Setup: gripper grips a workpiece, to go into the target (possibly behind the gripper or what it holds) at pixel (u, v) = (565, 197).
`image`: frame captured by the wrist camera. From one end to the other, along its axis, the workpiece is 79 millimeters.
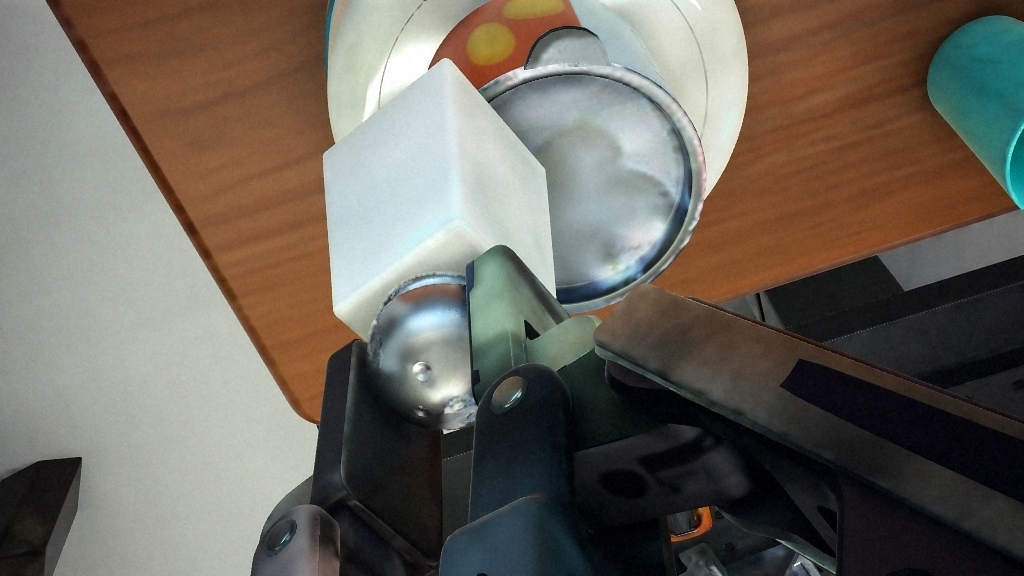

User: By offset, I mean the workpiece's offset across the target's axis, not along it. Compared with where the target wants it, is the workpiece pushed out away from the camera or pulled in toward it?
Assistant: Pulled in

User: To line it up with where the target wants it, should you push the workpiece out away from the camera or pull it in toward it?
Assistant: Push out

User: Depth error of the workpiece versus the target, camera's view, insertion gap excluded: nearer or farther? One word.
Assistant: nearer

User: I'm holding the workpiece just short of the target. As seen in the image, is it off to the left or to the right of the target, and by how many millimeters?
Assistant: To the left, 27.1 mm

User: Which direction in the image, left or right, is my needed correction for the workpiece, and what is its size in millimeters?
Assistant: Right, 27.1 mm

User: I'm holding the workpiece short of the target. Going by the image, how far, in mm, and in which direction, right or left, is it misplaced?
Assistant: 27.1 mm, left

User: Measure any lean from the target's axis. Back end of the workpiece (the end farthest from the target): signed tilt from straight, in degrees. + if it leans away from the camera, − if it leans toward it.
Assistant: 2°

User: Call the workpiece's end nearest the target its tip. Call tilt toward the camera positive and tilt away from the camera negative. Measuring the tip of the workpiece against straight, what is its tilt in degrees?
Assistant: +2°

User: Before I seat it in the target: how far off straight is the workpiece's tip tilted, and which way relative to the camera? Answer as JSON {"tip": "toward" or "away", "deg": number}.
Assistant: {"tip": "toward", "deg": 2}

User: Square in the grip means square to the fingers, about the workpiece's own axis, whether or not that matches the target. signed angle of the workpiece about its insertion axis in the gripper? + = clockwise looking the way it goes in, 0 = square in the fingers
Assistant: -2°
